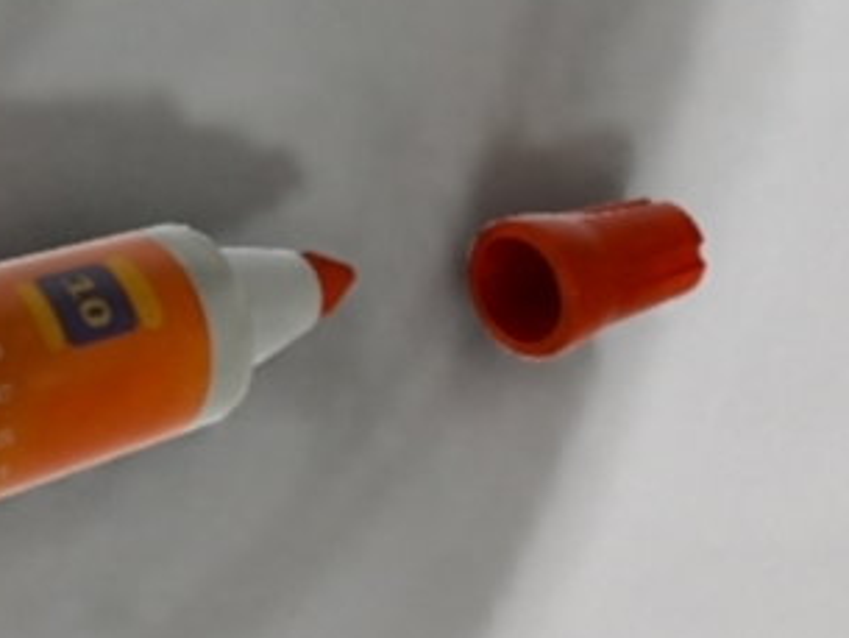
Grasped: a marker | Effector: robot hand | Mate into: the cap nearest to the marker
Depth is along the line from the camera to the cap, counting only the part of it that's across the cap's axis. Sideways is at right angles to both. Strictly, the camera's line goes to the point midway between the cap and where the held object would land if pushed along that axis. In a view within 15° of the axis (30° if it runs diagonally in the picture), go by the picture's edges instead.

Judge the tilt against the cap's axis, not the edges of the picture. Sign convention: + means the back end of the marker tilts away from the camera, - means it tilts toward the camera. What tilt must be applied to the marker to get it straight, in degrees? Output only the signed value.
+4
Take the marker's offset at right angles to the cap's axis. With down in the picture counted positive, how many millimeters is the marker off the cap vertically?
-5.8 mm
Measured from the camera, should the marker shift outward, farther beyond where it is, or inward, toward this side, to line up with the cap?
Outward
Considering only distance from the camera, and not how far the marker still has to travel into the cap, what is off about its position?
It is too close to the camera
